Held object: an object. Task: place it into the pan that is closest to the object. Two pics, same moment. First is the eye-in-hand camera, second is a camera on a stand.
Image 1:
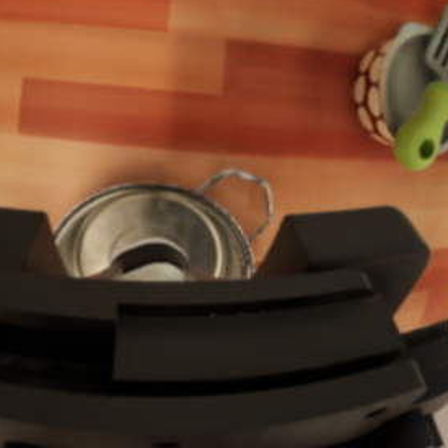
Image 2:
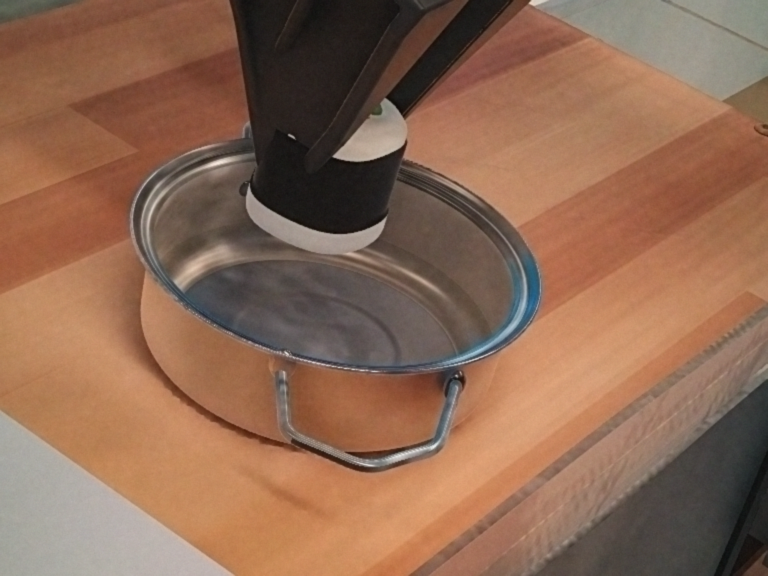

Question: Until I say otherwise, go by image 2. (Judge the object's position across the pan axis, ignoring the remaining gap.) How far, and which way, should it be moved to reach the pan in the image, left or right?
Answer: 7 mm right
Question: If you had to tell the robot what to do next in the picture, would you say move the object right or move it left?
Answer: I'd say move it right.
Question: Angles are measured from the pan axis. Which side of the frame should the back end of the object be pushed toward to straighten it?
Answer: Left
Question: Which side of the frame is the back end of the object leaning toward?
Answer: Right
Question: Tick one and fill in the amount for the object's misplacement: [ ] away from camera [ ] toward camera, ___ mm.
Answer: Away from camera, 5 mm
